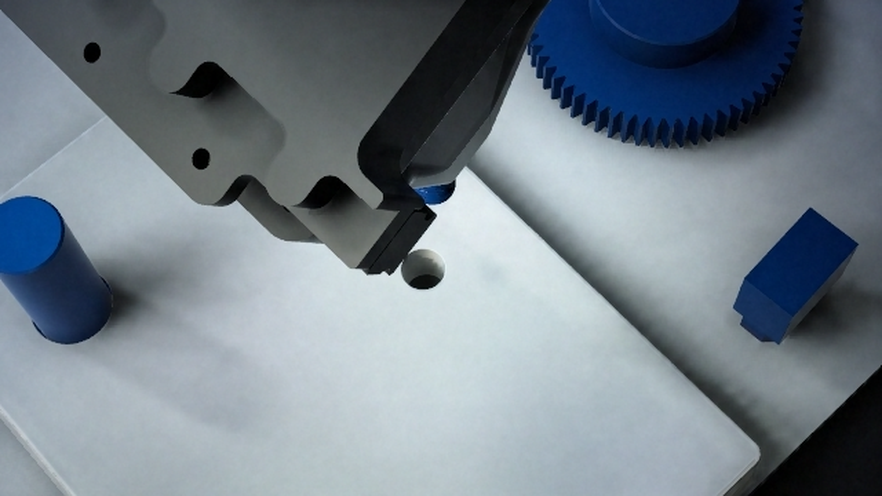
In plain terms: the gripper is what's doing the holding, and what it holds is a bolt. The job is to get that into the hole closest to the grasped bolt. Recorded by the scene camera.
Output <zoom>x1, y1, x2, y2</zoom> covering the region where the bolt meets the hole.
<zoom>330, 100, 550, 320</zoom>
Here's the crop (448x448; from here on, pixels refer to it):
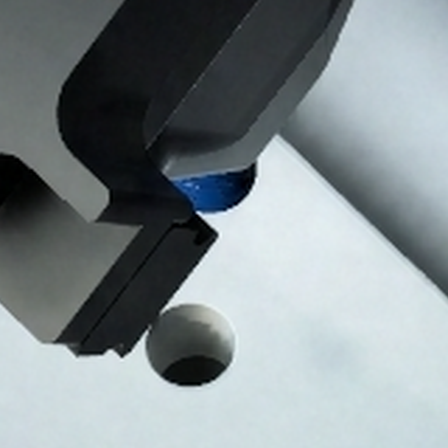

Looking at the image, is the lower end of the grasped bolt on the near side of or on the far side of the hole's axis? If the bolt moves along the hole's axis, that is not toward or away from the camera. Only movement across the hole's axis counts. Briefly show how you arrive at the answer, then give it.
Lower end at (211, 173), hole at (190, 344)
Gap along the axis ≈ 33.9 mm
Pushed straight in, it lands at (224, 318)
Its miss has a component of 22.3 px to the far side
Scale that way ≈ 9.07 px/mm
Offset = 22.3 / 9.07 = 2.5 mm
So: Far side

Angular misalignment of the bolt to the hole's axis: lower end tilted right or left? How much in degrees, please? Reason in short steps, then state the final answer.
Lower end at (211, 173)
10 mm back along its center line: (209, 123)
If it were straight, that would be at (207, 123)
The difference has a component of 1.7 px right
At about 11.21 px/mm, that's 1.7 / 11.21 = 0.2 mm
Its top leans asin(0.2 / 10) = 1° that way, so its lower end points left
So: Left, 1 degree

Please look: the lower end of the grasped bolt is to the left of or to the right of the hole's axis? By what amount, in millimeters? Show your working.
Lower end at (211, 173), hole at (190, 344)
Gap along the axis ≈ 33.9 mm
Pushed straight in, it lands at (224, 318)
Its miss has a component of 36.5 px right
Scale that way ≈ 9.8 px/mm
Offset = 36.5 / 9.8 = 3.7 mm
So: Right, 3.7 mm
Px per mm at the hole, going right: 9.8
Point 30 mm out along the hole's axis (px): (176, 219)
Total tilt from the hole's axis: 1 degree
